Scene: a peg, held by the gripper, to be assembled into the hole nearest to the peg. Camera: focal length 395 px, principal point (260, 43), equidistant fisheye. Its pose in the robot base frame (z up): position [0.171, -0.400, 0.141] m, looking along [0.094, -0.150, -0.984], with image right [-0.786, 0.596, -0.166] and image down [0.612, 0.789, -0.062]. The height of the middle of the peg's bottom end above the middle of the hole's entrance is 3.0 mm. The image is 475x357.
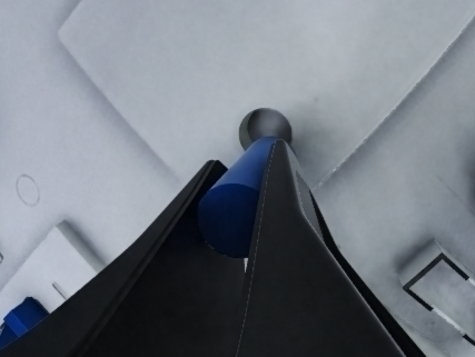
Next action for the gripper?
Shift the peg 2.5 mm left and 7.9 mm up in the image. Then push it straight in.
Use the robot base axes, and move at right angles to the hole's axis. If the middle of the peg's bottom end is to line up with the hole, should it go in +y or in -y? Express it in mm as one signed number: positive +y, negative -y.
-7.8
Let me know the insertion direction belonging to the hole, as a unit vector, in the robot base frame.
[0.00, 0.00, -1.00]
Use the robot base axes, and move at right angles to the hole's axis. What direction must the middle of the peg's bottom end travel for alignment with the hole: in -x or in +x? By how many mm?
-x, 2.7 mm
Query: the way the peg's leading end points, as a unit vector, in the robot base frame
[-0.02, -0.01, -1.00]
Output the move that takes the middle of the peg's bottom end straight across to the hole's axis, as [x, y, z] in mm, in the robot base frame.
[-2.7, -7.8, 0.0]
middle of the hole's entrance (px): (265, 134)
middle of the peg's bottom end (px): (271, 161)
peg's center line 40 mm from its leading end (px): (244, 206)
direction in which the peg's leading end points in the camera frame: [0.17, 0.04, 0.98]
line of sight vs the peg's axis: 16.7 deg
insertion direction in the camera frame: [0.17, 0.06, 0.98]
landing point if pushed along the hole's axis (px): (272, 158)
